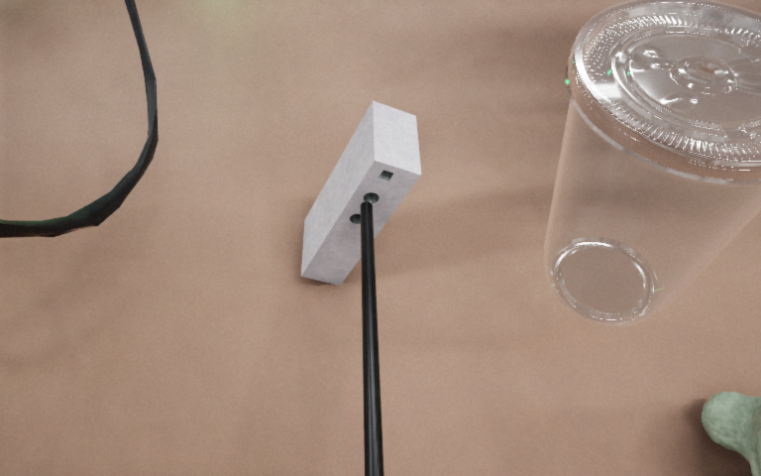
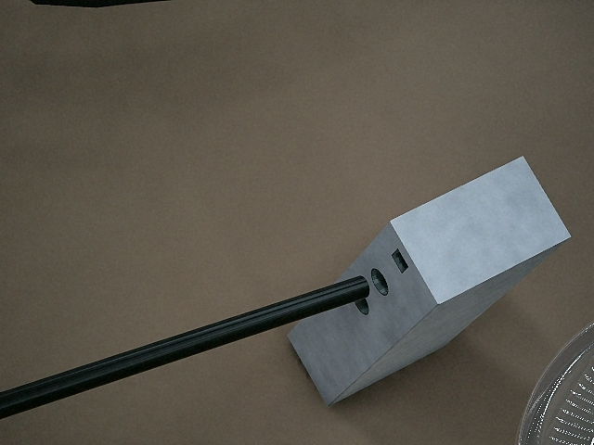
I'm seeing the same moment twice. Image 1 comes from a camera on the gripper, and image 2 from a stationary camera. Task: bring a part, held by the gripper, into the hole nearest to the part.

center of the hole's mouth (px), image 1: (371, 198)
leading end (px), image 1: (366, 206)
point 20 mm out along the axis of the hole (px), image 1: (371, 231)
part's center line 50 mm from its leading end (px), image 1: (368, 278)
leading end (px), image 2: (362, 286)
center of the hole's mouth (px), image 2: (379, 281)
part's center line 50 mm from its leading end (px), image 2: (197, 340)
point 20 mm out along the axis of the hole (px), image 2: (313, 315)
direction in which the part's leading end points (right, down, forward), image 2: [0.80, -0.24, 0.55]
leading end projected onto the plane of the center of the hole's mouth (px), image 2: (373, 281)
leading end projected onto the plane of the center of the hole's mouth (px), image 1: (366, 201)

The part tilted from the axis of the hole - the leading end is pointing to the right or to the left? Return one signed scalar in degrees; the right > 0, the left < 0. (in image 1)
-0.5

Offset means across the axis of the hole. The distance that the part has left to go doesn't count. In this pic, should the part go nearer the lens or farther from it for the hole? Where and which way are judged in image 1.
Nearer

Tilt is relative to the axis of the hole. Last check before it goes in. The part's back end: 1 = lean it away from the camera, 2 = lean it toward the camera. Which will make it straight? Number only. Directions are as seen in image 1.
1

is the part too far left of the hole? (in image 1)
yes

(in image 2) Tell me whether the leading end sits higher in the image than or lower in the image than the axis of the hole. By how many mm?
higher, 0.8 mm

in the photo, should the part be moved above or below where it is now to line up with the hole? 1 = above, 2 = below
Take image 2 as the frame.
2
